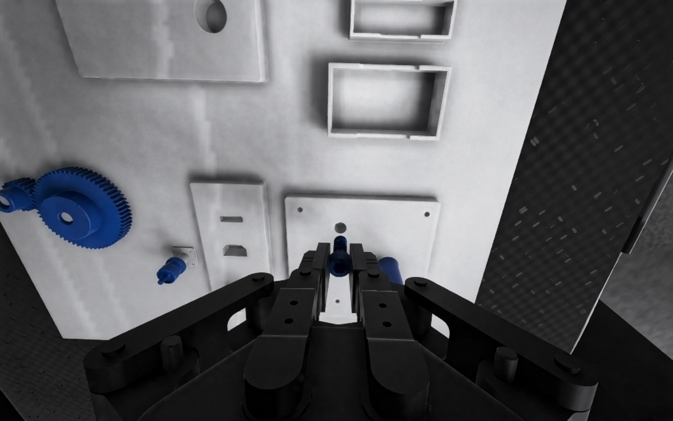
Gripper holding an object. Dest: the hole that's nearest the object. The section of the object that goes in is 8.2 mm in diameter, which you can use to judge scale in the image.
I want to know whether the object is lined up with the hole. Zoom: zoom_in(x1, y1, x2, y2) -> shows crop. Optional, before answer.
zoom_in(290, 200, 390, 300)
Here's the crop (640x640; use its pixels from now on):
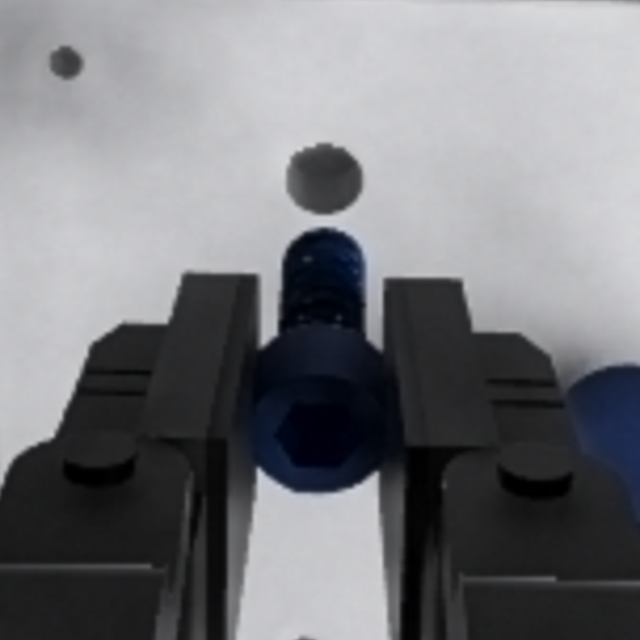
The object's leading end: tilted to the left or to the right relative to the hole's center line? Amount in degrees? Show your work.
Leading end at [323, 261]
20 mm back along its center line: [320, 379]
If it were straight, that would be at [321, 376]
The difference has a component of 1.8 px to the left
At about 11.14 px/mm, that's 1.8 / 11.14 = 0.2 mm
Its back end leans asin(0.2 / 20) = 1° that way, so its leading end points to the right
=> right, 1°
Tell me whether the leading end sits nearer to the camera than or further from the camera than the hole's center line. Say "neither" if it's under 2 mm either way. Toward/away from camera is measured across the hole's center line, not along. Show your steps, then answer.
Leading end at [323, 261], hole at [323, 180]
Gap along the axis ≈ 25.7 mm
Pushed straight in, it lands at [325, 145]
Its miss has a component of 34.6 px nearer to the camera
Scale that way ≈ 7.8 px/mm
Offset = 34.6 / 7.8 = 4.4 mm
=> nearer
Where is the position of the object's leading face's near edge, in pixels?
[324, 225]
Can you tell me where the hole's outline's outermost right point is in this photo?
[362, 180]
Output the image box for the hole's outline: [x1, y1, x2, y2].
[285, 145, 362, 214]
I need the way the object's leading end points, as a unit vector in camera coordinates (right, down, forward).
[0.03, -0.43, 0.90]
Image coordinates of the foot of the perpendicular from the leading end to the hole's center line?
[321, 299]
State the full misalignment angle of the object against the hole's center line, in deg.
1°
